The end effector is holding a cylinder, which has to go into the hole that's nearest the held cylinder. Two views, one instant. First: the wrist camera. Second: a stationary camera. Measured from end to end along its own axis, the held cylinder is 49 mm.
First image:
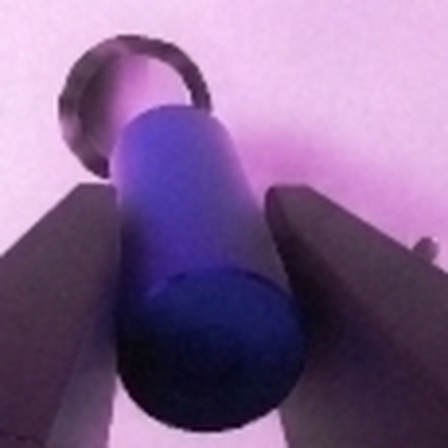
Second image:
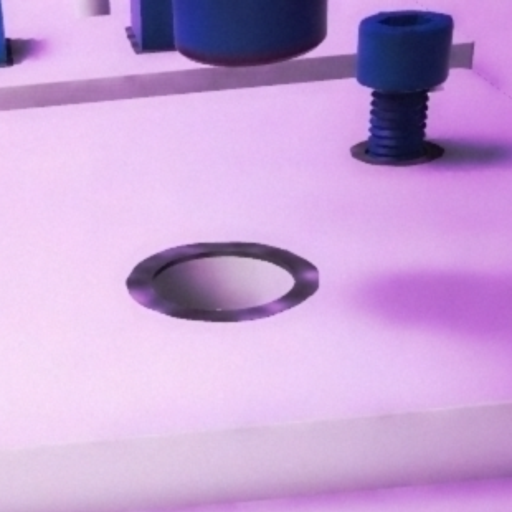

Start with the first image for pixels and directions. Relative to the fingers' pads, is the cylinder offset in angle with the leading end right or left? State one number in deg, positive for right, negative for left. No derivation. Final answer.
0
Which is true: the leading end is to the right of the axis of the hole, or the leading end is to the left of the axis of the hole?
right
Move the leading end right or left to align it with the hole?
left
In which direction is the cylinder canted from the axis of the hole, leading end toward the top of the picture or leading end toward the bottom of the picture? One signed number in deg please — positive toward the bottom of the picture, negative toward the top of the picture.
-3
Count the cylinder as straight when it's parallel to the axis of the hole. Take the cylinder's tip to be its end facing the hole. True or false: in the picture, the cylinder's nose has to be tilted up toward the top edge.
False
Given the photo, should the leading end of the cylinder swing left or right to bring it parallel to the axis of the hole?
left
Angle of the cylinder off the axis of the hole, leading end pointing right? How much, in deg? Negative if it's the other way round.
3
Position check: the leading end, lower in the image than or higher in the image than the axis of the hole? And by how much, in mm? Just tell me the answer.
lower, 0.8 mm
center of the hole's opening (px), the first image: (135, 111)
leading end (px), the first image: (174, 164)
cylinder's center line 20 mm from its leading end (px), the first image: (186, 224)
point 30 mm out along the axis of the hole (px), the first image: (154, 165)
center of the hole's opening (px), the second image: (222, 279)
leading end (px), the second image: (250, 42)
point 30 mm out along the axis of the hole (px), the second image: (223, 10)
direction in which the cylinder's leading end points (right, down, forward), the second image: [0.12, 0.79, 0.60]
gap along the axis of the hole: 26.7 mm
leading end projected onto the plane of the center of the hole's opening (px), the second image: (246, 279)
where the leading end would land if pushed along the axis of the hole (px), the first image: (154, 116)
